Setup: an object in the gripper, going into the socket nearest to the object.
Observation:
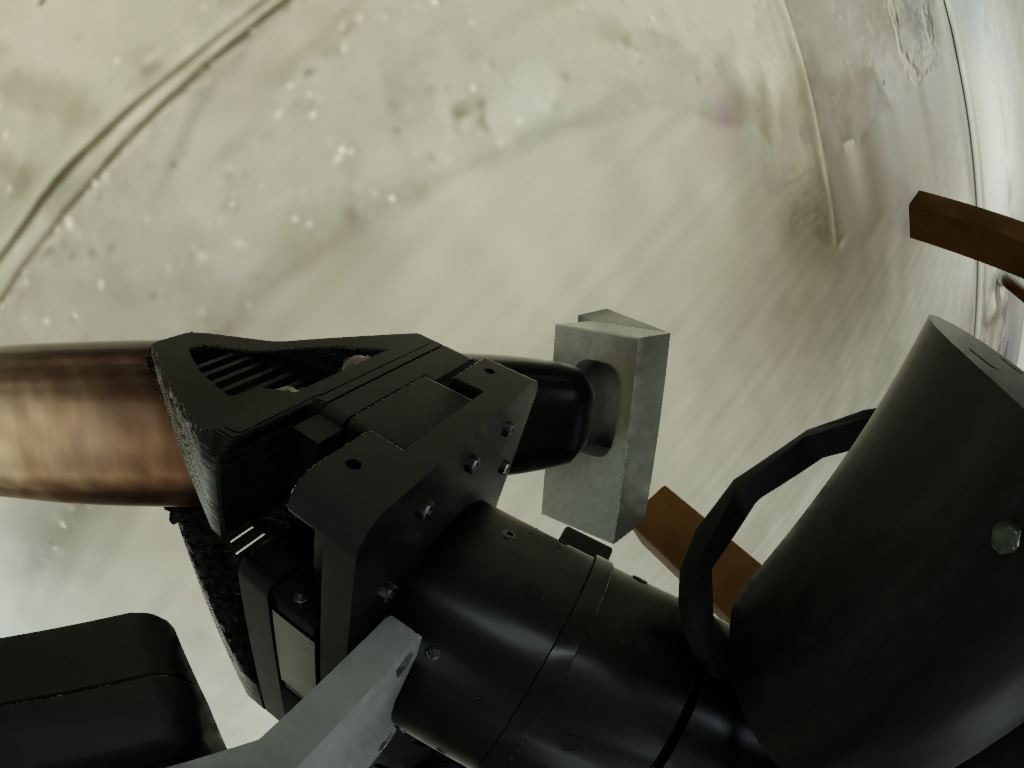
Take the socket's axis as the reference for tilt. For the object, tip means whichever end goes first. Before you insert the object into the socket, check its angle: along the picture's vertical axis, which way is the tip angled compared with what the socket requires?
Down
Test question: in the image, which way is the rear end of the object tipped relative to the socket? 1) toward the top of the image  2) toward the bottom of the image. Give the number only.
1
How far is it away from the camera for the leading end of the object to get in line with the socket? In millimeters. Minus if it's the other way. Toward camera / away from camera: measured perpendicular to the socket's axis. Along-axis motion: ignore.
2
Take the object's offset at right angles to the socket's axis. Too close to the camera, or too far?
Too close.
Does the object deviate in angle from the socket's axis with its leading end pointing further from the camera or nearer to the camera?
Nearer
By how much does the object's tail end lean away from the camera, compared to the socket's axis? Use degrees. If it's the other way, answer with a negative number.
17
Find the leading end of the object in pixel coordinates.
[583, 413]
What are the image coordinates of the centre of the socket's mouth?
[592, 408]
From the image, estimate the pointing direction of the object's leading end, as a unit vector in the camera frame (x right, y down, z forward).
[0.88, 0.00, 0.47]
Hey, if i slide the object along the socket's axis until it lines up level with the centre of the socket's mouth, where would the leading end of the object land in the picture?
[597, 408]
